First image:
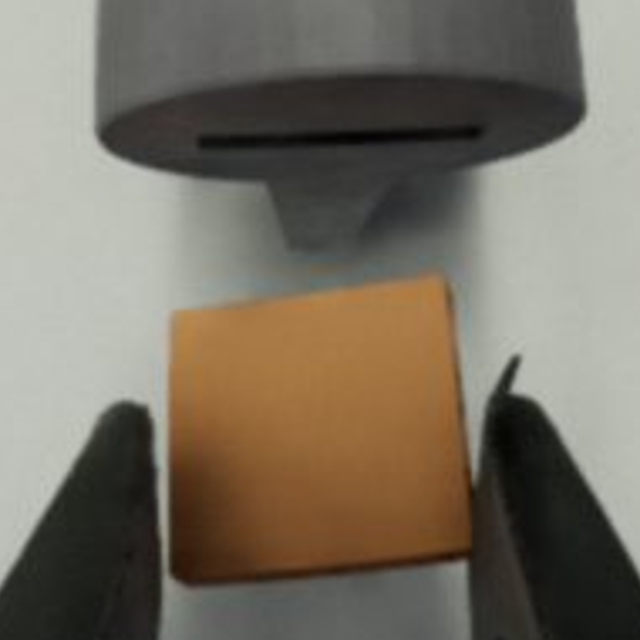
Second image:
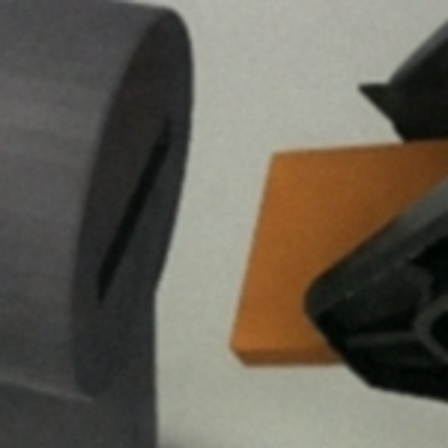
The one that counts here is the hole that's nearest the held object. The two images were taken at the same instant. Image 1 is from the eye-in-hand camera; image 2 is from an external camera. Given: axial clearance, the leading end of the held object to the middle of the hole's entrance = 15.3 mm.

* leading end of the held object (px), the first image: [309, 301]
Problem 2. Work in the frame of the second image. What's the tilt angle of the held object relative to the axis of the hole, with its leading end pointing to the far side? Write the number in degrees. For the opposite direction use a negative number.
16
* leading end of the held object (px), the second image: [256, 258]
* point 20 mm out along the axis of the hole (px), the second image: [307, 241]
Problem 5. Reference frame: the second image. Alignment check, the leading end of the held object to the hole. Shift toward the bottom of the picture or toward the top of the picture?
up
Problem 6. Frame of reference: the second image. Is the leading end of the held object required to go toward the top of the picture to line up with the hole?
yes
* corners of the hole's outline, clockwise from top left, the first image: [194, 136], [489, 125], [480, 138], [198, 149]
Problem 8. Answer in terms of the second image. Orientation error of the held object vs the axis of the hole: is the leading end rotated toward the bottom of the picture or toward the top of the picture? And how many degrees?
13° down
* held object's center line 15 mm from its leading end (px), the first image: [317, 454]
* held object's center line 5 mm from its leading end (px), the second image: [298, 256]
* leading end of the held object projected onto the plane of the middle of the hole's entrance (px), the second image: [125, 231]
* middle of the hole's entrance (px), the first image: [341, 138]
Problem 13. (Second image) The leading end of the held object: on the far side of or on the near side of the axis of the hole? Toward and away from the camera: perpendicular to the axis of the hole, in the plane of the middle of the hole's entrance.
near side
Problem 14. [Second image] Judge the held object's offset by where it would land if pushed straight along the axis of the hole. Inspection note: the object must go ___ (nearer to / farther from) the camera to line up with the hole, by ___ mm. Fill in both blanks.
Farther from, 2.2 mm
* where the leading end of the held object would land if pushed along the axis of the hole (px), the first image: [302, 140]
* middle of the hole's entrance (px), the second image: [135, 207]
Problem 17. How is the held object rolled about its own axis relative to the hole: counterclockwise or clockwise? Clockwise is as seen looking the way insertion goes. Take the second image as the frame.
counterclockwise
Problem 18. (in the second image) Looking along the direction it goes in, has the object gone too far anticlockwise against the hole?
Yes
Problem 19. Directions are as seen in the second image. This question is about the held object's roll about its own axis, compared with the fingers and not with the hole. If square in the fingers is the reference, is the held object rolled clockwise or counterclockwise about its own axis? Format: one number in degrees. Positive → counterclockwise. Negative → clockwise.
14
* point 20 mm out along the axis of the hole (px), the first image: [351, 350]
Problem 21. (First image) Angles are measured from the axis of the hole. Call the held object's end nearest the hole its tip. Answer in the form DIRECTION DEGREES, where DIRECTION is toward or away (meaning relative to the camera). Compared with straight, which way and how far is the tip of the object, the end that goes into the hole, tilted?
away 20
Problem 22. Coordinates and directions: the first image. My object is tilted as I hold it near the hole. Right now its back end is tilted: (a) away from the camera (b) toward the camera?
b
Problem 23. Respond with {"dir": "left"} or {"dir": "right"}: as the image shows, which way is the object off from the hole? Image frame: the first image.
{"dir": "left"}
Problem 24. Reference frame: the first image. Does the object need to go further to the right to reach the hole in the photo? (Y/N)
Y
